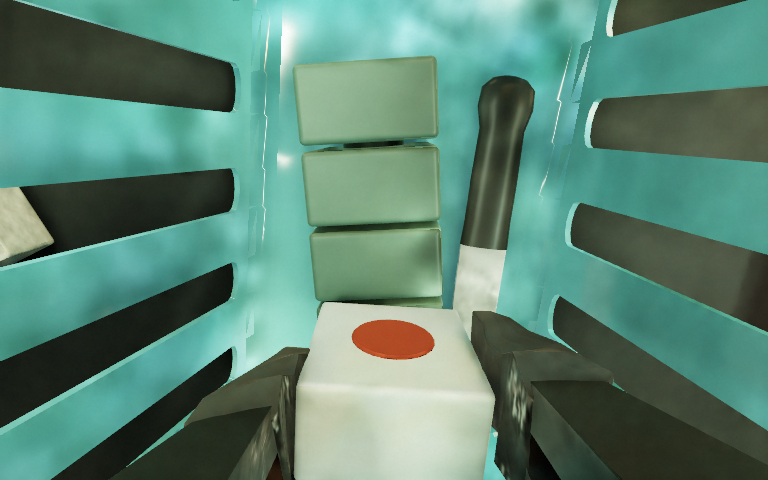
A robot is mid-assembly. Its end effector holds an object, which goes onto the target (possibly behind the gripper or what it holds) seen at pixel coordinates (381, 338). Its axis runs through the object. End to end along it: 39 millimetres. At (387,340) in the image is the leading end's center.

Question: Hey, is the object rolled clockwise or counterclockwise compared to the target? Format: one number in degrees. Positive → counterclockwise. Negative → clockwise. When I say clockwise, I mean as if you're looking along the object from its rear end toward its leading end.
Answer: -7
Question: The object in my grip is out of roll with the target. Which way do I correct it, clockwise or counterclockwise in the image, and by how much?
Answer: Counterclockwise, by 7°.
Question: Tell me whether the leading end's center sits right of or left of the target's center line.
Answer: right
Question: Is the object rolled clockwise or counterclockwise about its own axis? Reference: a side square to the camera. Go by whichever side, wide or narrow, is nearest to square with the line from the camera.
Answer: clockwise
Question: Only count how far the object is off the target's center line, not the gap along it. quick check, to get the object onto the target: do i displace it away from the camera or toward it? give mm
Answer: away from the camera, 3 mm
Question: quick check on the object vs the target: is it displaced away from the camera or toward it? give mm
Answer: toward the camera, 3 mm
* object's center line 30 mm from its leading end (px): (391,409)
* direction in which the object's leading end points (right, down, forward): [-0.02, -0.24, 0.97]
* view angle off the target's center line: 27°
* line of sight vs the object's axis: 27°
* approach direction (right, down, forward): [0.04, -0.24, 0.97]
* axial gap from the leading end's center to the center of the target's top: 7 mm
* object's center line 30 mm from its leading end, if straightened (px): (383,410)
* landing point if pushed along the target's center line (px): (388,329)
